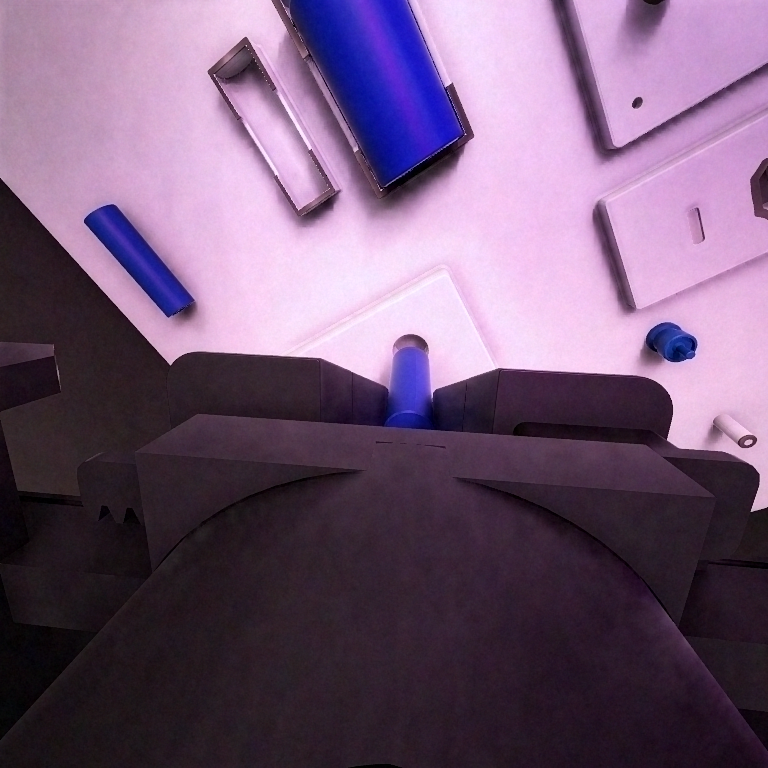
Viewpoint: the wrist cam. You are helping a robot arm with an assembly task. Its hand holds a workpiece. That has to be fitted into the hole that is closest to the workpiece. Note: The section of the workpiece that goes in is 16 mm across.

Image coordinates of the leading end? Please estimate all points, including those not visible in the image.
(410, 363)
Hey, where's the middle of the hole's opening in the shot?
(410, 351)
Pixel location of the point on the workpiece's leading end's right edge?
(429, 363)
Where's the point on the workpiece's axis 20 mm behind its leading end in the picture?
(409, 386)
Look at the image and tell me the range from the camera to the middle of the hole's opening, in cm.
18.2 cm
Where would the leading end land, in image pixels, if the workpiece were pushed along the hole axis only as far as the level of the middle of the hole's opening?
(411, 347)
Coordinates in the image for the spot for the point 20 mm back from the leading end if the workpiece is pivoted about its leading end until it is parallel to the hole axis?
(409, 385)
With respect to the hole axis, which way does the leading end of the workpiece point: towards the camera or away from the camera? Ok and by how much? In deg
1 deg towards
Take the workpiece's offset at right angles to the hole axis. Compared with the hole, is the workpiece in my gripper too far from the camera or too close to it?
It's too close to the camera.
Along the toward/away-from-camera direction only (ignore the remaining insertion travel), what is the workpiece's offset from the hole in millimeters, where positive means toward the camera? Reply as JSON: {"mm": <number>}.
{"mm": 1.9}
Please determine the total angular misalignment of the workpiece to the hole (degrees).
1
